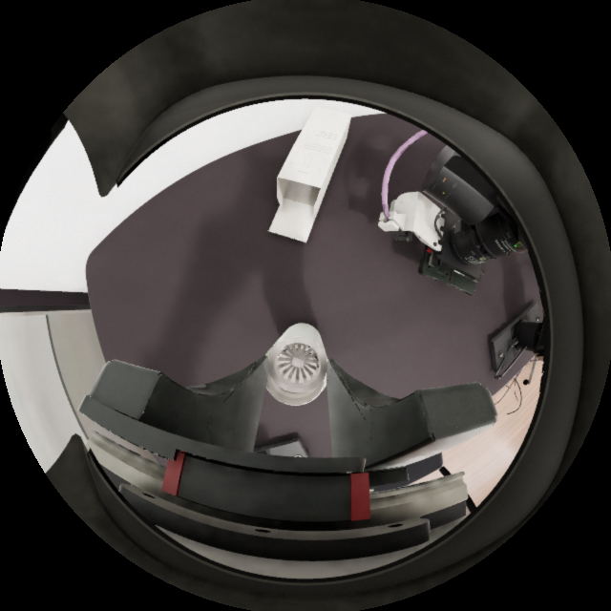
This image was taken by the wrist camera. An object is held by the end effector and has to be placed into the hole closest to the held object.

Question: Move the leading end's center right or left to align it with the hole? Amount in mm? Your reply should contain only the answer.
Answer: left, 0.4 mm
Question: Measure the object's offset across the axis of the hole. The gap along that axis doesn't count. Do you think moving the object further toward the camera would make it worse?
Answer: Yes
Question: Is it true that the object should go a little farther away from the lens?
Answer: Yes
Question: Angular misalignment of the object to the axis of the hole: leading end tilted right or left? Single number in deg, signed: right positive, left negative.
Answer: 0
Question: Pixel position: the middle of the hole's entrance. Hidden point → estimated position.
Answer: (294, 378)
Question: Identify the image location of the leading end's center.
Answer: (298, 359)
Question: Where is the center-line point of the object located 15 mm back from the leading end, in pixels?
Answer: (297, 365)
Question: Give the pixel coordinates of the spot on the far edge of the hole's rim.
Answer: (288, 403)
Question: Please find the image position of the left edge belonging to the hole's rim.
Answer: (265, 371)
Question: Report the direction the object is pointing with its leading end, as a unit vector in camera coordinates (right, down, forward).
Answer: [0.02, 0.00, 1.00]
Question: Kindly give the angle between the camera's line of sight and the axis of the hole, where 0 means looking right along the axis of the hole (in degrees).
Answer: 20°
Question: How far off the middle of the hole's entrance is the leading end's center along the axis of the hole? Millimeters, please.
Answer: 0.5 mm
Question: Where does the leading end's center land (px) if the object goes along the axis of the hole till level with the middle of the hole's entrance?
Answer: (298, 359)
